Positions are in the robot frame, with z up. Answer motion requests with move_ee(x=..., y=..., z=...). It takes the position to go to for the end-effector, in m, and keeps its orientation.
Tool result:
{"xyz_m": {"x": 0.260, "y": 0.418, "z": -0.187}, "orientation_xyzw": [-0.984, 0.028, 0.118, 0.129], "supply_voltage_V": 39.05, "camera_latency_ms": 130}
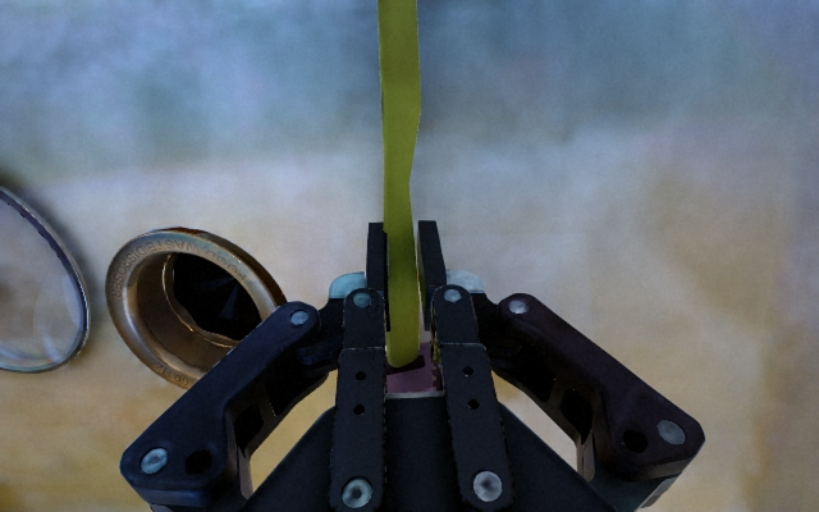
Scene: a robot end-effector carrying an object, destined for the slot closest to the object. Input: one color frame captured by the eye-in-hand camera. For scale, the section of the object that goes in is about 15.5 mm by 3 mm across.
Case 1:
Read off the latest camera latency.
130 ms
